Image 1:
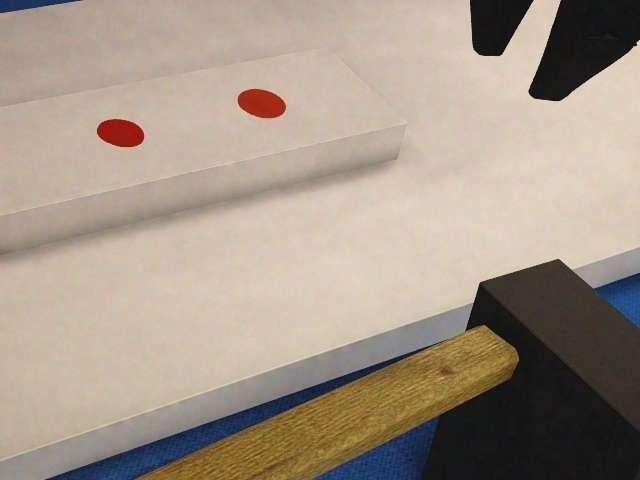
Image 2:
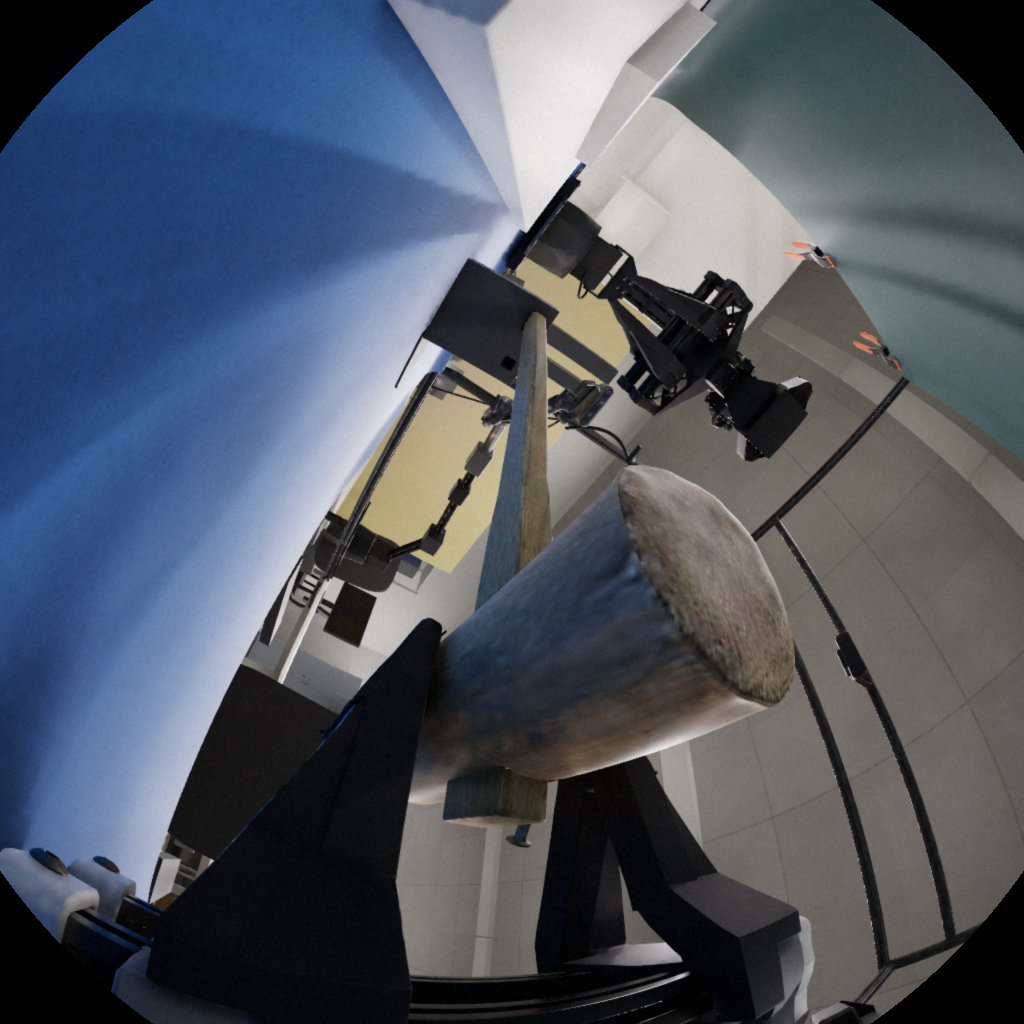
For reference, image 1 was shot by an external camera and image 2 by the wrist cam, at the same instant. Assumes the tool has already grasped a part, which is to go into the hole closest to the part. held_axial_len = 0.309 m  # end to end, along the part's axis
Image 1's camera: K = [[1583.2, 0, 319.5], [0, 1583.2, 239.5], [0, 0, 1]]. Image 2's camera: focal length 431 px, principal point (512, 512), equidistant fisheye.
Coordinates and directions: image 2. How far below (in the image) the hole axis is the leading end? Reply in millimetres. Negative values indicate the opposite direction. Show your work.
Leading end at (535, 322), hole at (532, 326)
Gap along the axis ≈ 4.0 mm
Pushed straight in, it lands at (534, 322)
Its miss has a component of 3.8 px toward the top of the picture
Scale that way ≈ 1.28 px/mm
Offset = 3.8 / 1.28 = 3.0 mm
So: -3.0
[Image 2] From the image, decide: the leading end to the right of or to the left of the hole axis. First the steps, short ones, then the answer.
Leading end at (535, 322), hole at (532, 326)
Gap along the axis ≈ 4.0 mm
Pushed straight in, it lands at (534, 322)
Its miss has a component of 2.3 px to the right
Scale that way ≈ 1.34 px/mm
Offset = 2.3 / 1.34 = 1.7 mm
So: right
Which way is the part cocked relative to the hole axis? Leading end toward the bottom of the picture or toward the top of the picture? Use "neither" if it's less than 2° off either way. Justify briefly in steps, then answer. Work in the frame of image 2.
Leading end at (535, 322)
50 mm back along its center line: (533, 345)
If it were straight, that would be at (537, 333)
The difference has a component of 11.9 px toward the bottom of the picture
At about 1.51 px/mm, that's 11.9 / 1.51 = 7.9 mm
Its tail end leans asin(7.9 / 50) = 9° that way, so its leading end points toward the top of the picture
So: up
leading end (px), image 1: (495, 351)
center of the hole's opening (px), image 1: (513, 355)
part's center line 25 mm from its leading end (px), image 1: (436, 379)
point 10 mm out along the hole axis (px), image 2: (532, 327)
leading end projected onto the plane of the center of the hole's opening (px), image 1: (505, 348)
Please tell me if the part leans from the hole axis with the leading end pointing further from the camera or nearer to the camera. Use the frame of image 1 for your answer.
further
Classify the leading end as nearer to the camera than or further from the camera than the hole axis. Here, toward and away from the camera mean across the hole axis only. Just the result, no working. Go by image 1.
further
